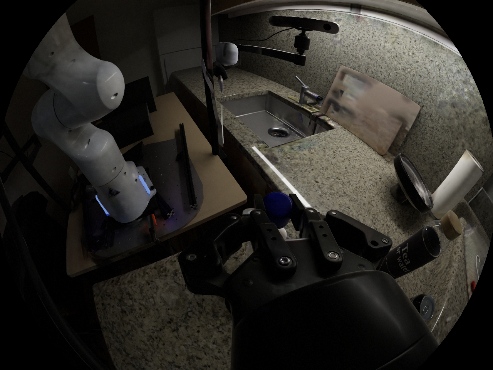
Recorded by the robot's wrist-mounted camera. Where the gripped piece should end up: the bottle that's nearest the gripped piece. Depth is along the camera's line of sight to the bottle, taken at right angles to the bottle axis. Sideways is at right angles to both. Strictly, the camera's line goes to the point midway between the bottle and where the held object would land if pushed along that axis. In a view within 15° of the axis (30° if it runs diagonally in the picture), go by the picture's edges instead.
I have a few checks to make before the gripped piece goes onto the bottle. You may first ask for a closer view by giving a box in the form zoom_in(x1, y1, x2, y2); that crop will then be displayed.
zoom_in(220, 160, 320, 260)
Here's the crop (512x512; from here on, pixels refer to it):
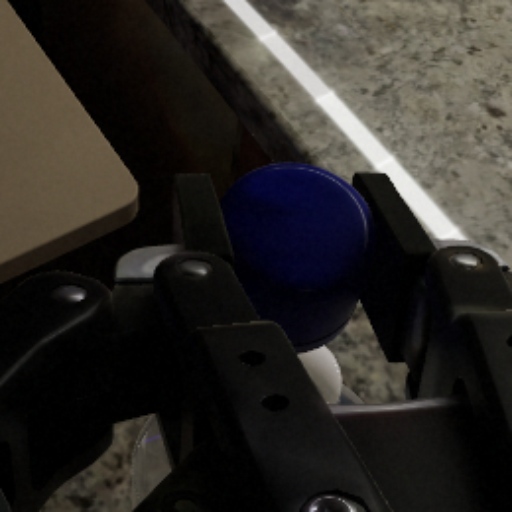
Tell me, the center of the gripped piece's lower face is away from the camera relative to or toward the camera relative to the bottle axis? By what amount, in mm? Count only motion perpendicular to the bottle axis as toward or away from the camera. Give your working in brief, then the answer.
Bottom at x=281, y=286, bottle at x=288, y=378
Gap along the axis ≈ 33.5 mm
Pushed straight on, it lands at x=259, y=359
Its miss has a component of 8.7 px away from the camera
Scale that way ≈ 3.85 px/mm
Offset = 8.7 / 3.85 = 2.3 mm
So: Away, 2.3 mm
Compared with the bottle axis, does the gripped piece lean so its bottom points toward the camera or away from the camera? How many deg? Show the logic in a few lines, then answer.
If it were straight, the gripped piece would be seen about 32° from end-on
It's seen about 31° from end-on
Its upper end leans 32 - 31 = 1° toward the camera, so its bottom points away from the camera
So: Away, 1°
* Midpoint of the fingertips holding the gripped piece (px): x=277, y=220
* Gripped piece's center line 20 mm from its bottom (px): x=295, y=231
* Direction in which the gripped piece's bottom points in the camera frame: [0.01, 0.64, 0.77]
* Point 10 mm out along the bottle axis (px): x=295, y=359
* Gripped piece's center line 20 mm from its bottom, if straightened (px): x=297, y=229
